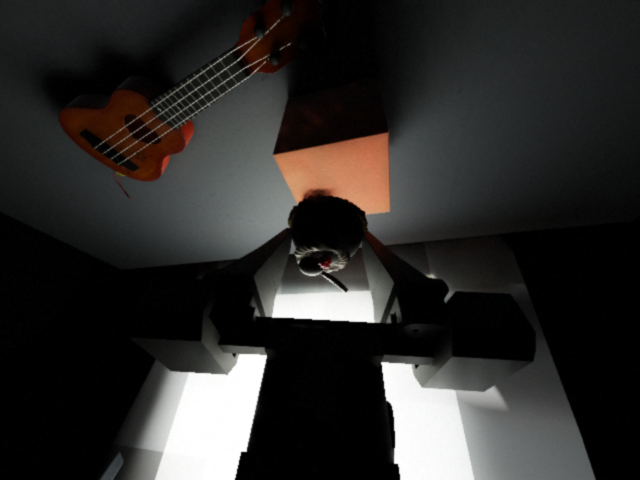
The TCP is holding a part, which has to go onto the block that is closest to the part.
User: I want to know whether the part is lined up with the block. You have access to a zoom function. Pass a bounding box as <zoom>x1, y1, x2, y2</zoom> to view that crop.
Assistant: <zoom>120, 40, 410, 330</zoom>
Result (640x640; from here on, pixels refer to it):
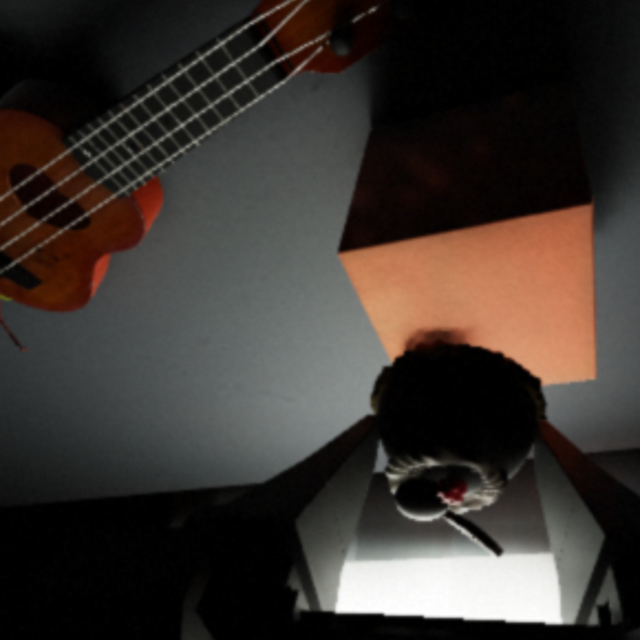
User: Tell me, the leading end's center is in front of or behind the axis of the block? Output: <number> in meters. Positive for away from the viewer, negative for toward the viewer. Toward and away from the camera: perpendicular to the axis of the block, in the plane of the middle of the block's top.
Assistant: -0.015
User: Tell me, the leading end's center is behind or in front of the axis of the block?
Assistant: In front
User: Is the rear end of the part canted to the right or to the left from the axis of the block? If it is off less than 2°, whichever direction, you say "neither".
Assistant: neither
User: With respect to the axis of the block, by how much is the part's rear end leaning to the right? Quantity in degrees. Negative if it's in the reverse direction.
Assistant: -1
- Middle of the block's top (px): (481, 323)
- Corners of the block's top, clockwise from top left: (334, 252), (594, 200), (597, 379), (409, 401)
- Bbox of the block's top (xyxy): [334, 200, 597, 401]
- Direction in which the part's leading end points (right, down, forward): [0.08, -0.83, 0.56]
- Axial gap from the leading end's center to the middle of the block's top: 0.059 m
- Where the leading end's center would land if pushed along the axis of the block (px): (464, 296)
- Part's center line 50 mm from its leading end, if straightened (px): (452, 525)
